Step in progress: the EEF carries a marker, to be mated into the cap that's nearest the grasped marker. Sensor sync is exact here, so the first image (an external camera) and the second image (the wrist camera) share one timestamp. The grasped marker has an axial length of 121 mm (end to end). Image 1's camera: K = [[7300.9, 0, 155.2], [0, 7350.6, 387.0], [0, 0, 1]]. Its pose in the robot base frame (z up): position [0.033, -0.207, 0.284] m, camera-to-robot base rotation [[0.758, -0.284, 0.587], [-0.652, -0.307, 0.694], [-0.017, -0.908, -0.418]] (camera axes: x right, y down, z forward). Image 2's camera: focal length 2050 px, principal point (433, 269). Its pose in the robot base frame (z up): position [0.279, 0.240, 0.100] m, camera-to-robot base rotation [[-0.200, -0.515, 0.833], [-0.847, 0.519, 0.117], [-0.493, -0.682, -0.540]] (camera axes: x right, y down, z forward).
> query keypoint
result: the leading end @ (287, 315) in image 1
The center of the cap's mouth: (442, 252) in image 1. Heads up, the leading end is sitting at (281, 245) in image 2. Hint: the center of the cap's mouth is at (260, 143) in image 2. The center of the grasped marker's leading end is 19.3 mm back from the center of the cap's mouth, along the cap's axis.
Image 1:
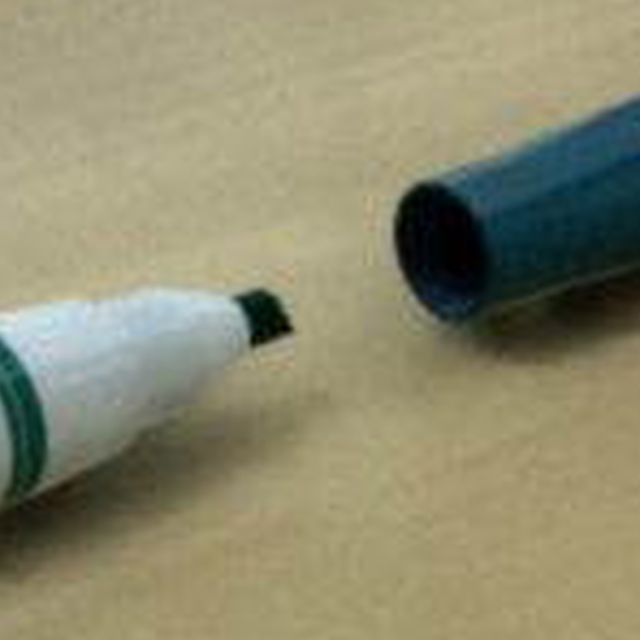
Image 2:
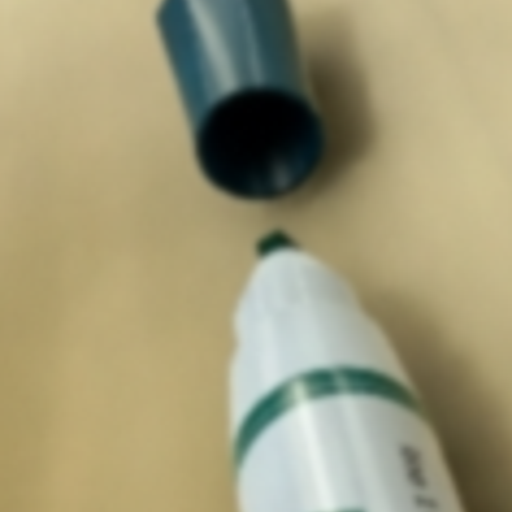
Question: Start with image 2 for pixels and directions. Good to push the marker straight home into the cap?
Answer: Yes. It's lined up and straight, so slide it straight in.
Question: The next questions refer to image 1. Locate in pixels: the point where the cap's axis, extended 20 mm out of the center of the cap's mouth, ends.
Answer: (290, 307)
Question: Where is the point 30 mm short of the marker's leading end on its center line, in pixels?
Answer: (50, 400)
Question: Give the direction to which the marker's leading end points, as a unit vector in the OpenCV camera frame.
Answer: [0.76, -0.27, 0.60]
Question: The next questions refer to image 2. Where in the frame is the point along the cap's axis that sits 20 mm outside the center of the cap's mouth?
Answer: (284, 232)
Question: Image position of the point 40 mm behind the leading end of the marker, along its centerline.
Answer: (342, 472)
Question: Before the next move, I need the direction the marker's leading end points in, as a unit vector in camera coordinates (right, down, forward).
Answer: [-0.20, -0.50, 0.84]
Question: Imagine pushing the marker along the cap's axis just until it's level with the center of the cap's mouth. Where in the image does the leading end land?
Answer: (258, 159)
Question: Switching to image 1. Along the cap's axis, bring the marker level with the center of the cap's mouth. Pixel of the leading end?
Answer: (433, 262)
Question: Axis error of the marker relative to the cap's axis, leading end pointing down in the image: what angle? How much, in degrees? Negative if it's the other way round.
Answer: 0
